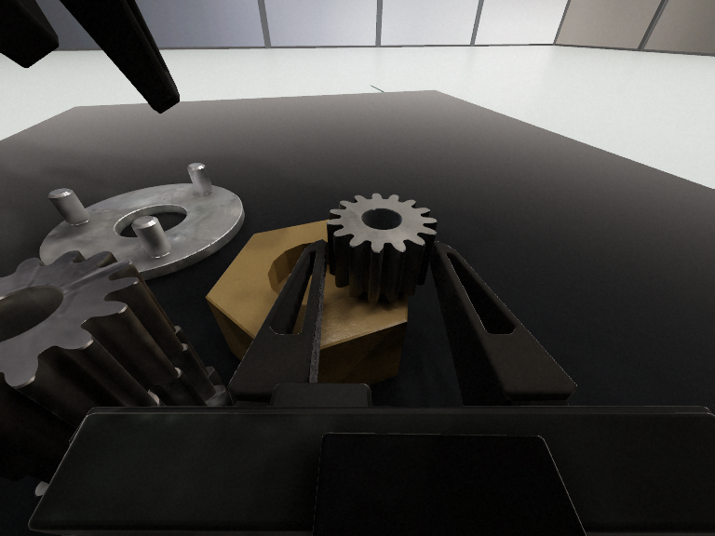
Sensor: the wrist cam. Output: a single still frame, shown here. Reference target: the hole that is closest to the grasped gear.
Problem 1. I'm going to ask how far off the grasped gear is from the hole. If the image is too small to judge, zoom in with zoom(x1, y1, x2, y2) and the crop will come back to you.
zoom(140, 50, 540, 450)
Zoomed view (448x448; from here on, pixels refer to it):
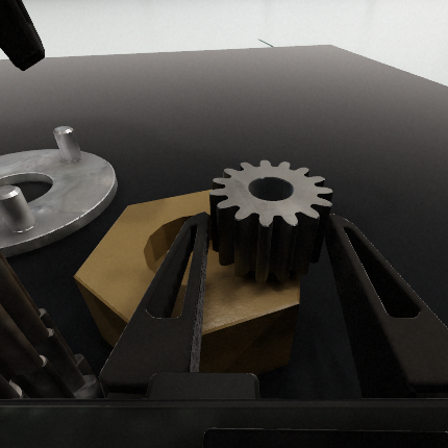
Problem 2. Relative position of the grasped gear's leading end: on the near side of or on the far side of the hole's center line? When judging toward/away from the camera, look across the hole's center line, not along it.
near side
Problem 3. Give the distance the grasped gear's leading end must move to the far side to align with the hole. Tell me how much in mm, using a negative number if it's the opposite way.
6.2
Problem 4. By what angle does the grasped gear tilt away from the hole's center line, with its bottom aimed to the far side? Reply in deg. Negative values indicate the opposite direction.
1
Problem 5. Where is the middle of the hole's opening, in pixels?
(198, 245)
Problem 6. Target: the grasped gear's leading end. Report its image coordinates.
(266, 244)
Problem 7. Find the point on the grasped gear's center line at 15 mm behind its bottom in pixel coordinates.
(268, 213)
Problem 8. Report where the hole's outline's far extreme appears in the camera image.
(201, 214)
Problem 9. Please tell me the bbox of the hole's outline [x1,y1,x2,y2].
[144, 214, 252, 284]
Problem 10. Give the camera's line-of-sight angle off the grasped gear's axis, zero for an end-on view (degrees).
49°
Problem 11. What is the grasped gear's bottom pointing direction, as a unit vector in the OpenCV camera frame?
[-0.02, 0.75, 0.66]
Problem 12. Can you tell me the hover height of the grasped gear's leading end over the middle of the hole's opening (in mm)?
4.7 mm
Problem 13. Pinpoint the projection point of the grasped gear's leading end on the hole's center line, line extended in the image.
(197, 236)
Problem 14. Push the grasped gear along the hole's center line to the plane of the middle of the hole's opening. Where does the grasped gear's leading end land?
(265, 253)
